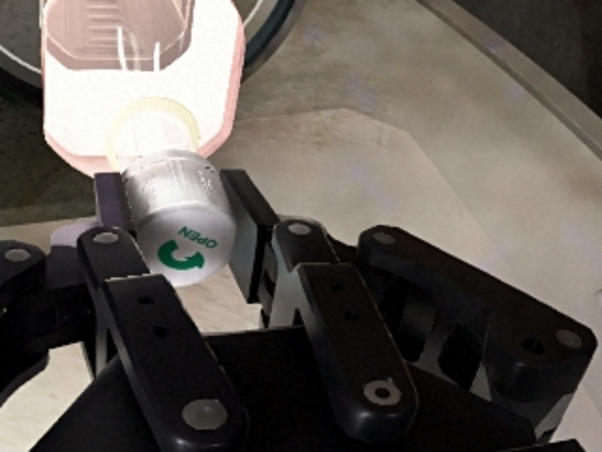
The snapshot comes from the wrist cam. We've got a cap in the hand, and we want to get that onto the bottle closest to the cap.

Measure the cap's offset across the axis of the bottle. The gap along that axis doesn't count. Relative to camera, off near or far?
Near
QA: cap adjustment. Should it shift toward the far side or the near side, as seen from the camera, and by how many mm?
Far side, 4 mm
